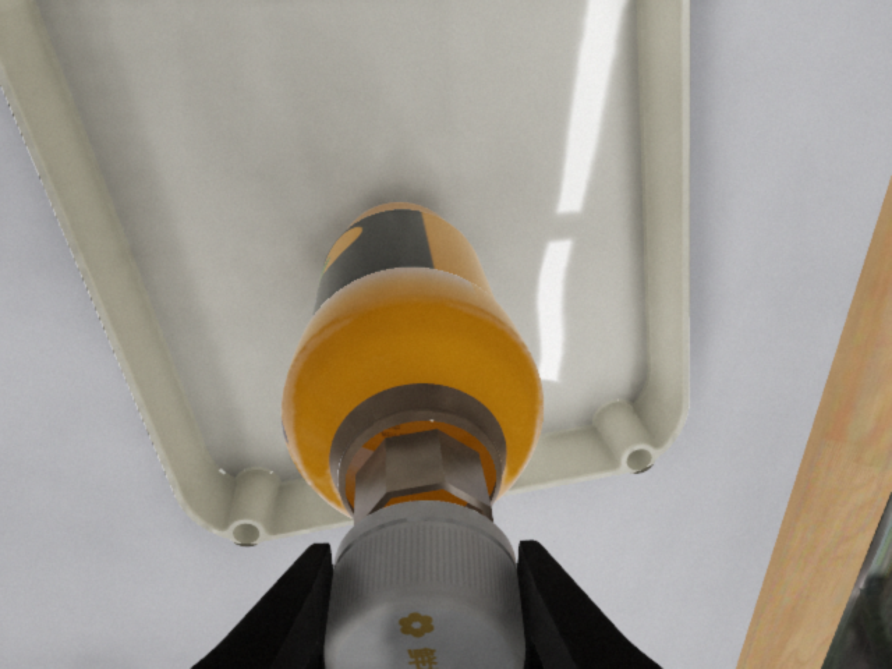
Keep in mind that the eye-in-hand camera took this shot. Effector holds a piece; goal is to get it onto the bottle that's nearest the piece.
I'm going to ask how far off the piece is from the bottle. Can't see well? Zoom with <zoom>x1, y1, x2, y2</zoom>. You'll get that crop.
<zoom>270, 349, 590, 669</zoom>
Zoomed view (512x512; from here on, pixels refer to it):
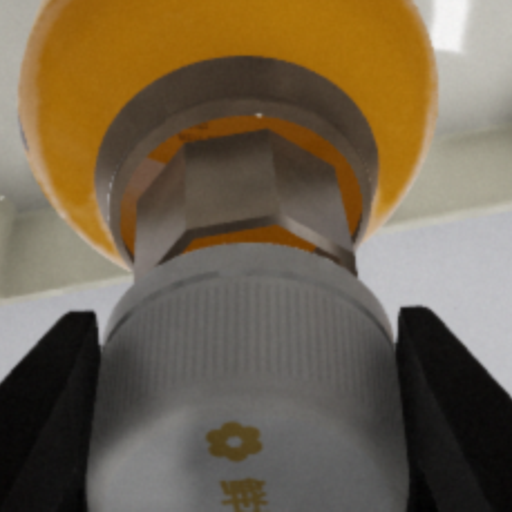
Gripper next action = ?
Tilt the piece's back end 4° right and 2° toward the camera, pivoting on its leading end. Move the piece 1 mm right and 3 mm toward the camera. Then push it straight on.
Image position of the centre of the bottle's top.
[251, 308]
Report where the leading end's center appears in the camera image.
[248, 351]
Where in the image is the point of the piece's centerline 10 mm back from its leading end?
[248, 429]
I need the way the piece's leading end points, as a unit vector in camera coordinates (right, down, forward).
[-0.02, -0.47, 0.88]
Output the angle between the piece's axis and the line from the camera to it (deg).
47°
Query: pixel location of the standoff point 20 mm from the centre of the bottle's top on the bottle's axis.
[266, 459]
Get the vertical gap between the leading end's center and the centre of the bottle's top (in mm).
4 mm
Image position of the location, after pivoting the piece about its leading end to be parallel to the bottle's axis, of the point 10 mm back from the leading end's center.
[255, 426]
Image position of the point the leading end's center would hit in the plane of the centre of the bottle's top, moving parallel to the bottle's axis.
[246, 328]
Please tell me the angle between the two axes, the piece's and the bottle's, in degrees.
5°
